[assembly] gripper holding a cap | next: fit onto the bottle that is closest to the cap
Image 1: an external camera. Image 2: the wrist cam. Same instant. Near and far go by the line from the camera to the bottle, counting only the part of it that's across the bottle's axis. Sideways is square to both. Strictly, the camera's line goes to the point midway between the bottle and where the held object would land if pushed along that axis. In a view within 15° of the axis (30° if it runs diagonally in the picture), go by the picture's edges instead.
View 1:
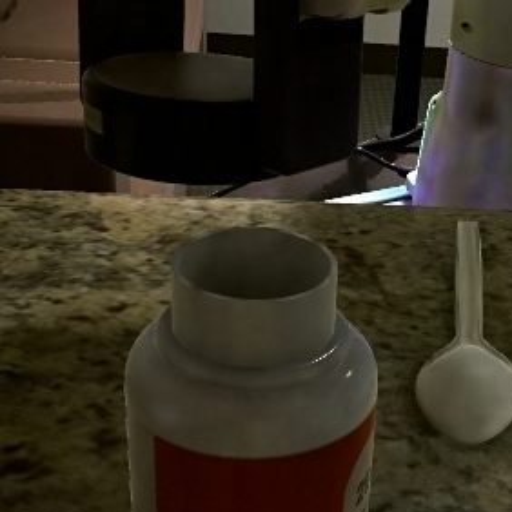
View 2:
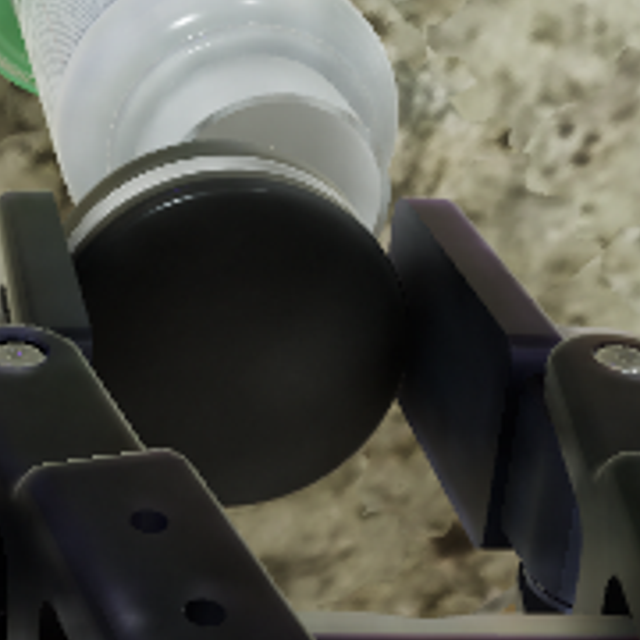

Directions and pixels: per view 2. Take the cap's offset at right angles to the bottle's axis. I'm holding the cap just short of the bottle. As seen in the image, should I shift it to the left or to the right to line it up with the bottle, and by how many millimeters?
To the right, 12.0 mm
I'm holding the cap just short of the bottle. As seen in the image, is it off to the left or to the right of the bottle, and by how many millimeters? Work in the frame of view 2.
To the left, 12.0 mm
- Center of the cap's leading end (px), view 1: (198, 151)
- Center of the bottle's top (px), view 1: (255, 262)
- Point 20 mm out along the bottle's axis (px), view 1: (256, 165)
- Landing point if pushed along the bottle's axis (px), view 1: (199, 244)
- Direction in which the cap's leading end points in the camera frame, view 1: [-0.10, 0.89, 0.44]
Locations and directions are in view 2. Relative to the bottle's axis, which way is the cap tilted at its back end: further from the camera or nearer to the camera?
Nearer
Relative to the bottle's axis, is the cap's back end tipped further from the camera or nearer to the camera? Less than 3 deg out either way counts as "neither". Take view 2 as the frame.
Nearer
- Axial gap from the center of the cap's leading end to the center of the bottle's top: 19.3 mm
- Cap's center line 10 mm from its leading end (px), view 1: (198, 98)
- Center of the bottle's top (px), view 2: (271, 205)
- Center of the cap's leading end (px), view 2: (208, 296)
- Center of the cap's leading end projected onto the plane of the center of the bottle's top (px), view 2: (175, 220)
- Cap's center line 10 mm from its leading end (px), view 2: (223, 336)
